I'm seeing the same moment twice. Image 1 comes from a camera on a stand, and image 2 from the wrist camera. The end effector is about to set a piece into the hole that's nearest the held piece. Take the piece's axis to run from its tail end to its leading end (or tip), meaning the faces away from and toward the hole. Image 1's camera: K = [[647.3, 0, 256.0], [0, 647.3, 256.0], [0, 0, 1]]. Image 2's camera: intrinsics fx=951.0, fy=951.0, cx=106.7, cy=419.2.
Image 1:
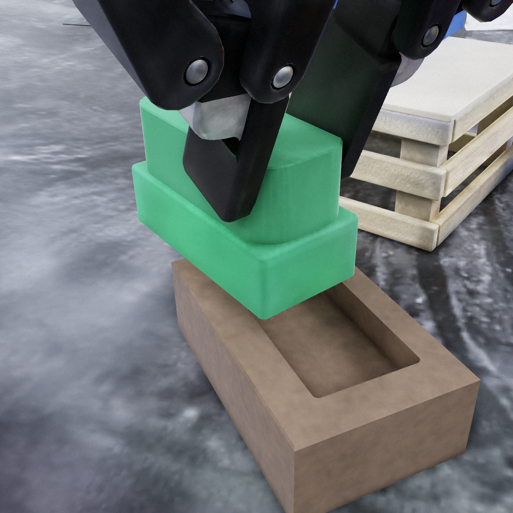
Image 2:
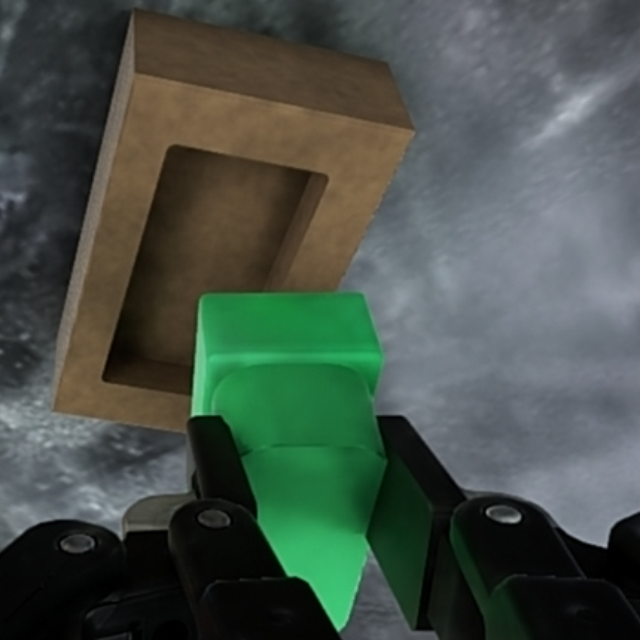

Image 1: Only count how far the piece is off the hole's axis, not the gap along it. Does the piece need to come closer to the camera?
Yes.
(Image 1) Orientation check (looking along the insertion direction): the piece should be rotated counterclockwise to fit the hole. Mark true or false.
False
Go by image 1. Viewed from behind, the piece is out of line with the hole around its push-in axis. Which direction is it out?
Counterclockwise
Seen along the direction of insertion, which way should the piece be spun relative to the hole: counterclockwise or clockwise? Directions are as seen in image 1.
It should be spun clockwise.
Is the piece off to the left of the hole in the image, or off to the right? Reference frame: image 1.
It's off to the left.
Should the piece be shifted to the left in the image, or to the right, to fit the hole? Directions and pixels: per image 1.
It should be shifted to the right.
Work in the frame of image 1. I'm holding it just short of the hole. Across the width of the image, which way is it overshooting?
To the left.
